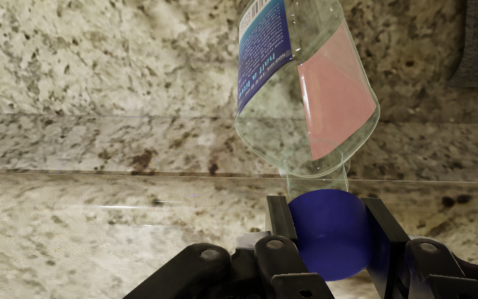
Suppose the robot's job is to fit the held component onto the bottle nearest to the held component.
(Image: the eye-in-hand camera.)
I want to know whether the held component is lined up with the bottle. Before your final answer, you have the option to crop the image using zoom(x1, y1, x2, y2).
zoom(210, 99, 410, 299)
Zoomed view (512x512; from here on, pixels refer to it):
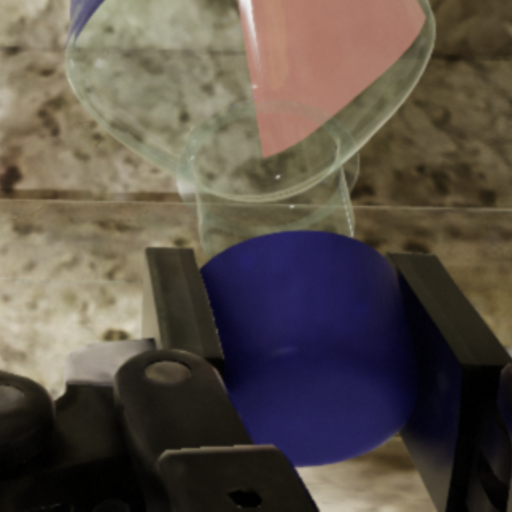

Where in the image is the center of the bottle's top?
[276, 232]

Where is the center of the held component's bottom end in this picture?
[290, 300]

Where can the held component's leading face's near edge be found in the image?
[278, 229]

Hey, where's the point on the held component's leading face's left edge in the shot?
[184, 314]

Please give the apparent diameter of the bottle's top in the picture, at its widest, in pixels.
157 px

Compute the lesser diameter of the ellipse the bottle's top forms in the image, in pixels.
105 px

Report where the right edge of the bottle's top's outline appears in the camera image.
[355, 220]

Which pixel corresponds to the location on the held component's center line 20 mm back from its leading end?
[309, 418]

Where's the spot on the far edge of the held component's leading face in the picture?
[300, 362]

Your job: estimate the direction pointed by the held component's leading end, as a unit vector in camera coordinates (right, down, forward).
[0.01, -0.68, 0.73]

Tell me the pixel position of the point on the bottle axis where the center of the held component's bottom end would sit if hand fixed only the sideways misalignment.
[293, 334]

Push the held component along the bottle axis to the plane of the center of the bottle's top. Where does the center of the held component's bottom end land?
[273, 198]

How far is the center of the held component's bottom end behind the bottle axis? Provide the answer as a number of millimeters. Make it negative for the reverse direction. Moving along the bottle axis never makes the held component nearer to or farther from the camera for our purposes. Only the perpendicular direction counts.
-8.0

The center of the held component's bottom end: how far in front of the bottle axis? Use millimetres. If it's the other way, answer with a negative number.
8.0
